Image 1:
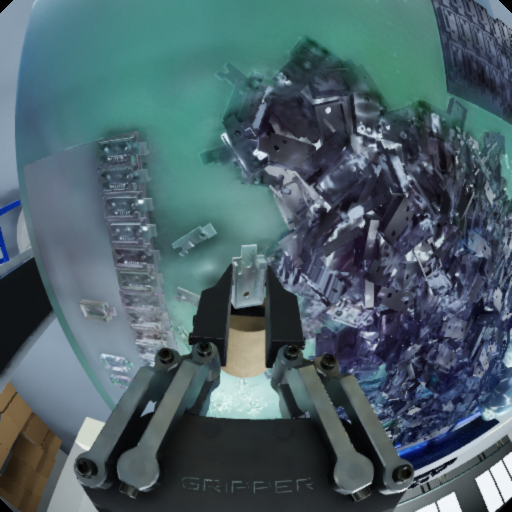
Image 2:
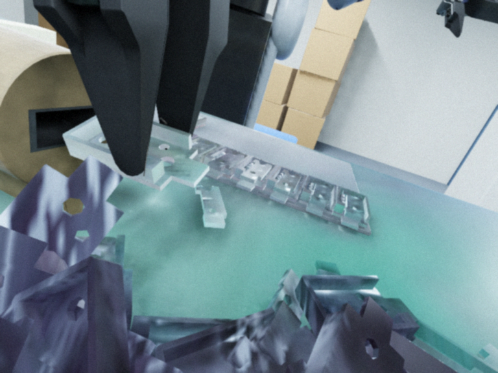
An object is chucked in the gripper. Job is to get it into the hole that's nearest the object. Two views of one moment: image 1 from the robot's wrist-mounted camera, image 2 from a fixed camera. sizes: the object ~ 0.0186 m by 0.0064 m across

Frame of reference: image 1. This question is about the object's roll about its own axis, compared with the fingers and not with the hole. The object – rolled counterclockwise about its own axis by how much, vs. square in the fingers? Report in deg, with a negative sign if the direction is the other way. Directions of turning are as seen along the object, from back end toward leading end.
+20
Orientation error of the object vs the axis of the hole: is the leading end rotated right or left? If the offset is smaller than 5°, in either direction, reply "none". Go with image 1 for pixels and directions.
none
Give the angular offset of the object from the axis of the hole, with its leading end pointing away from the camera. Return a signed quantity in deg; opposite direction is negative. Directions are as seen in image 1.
+2
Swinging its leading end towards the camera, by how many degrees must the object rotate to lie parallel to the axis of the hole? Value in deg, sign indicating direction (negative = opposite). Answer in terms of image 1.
+2
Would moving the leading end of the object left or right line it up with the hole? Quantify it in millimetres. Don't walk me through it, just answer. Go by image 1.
0.5 mm right
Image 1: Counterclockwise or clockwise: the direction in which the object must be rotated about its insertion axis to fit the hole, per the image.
clockwise
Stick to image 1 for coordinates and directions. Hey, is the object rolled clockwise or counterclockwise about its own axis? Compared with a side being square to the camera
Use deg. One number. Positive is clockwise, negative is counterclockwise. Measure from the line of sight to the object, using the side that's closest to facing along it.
-21
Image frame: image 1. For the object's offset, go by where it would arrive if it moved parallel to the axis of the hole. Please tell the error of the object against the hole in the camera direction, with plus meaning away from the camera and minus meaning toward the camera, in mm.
-0.9 mm
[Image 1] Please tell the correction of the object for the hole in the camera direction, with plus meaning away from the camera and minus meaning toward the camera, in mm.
+0.9 mm
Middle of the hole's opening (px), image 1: (247,310)
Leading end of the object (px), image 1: (247,303)
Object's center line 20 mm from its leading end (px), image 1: (249,275)
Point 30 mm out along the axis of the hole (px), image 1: (251,268)
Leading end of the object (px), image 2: (90,129)
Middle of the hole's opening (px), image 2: (73,126)
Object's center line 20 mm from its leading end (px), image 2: (146,149)
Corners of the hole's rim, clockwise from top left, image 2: (35,112), (104,107), (102,136), (37,148)
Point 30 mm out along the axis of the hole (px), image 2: (155,161)
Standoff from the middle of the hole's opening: 6.0 mm
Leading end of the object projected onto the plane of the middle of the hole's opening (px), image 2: (75,122)
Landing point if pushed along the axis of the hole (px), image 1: (246,311)
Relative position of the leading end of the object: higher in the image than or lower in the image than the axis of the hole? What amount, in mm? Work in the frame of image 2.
1.0 mm higher
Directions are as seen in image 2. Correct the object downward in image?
Yes
